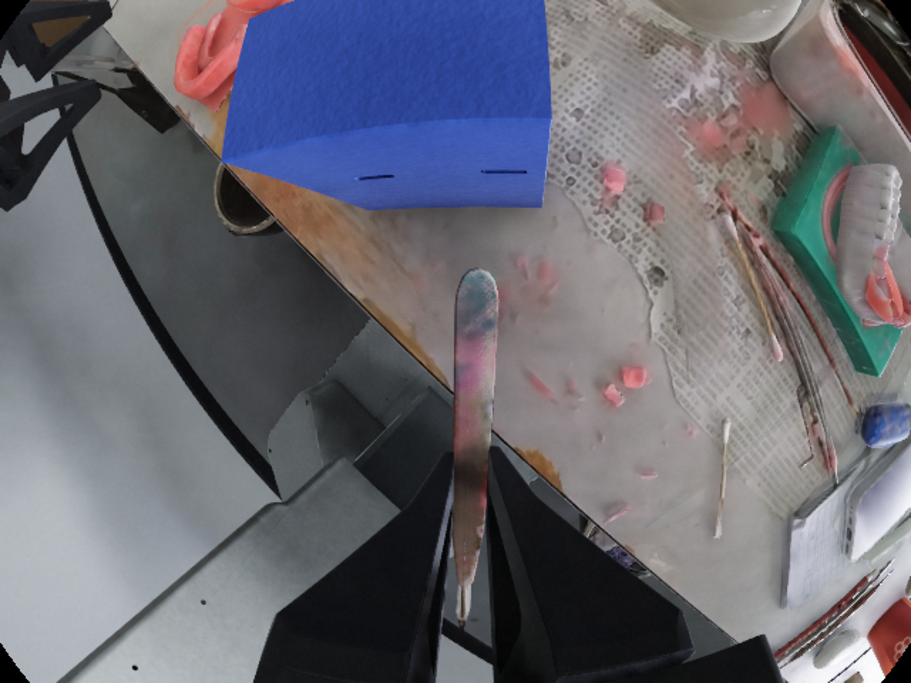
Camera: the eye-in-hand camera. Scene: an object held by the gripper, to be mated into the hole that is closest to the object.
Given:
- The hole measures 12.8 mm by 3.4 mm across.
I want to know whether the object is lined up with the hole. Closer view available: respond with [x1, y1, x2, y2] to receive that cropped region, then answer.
[270, 110, 640, 480]
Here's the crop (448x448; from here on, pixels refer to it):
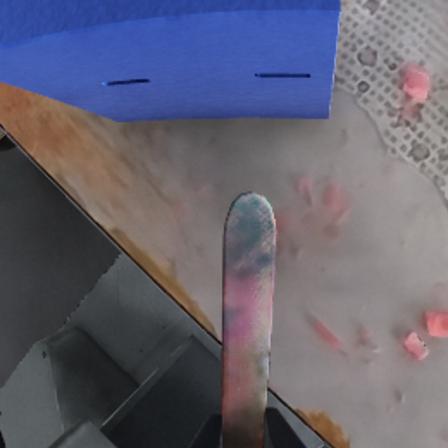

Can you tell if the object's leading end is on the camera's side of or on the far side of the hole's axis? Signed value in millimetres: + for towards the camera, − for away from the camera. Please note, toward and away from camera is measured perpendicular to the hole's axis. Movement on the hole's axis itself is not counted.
+1.7

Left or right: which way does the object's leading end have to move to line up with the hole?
Right

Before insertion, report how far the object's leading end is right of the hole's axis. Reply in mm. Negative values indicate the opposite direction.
-6.6

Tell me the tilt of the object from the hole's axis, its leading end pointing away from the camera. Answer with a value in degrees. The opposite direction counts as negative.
+2

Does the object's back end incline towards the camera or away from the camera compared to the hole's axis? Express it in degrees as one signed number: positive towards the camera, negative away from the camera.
+2
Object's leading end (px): [251, 191]
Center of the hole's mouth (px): [282, 75]
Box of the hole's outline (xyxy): [254, 73, 310, 77]
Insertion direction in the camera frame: [0.02, -0.98, -0.17]
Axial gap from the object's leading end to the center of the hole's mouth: 27.5 mm
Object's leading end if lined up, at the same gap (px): [280, 192]
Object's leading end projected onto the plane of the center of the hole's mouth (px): [253, 72]
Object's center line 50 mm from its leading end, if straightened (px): [243, 400]
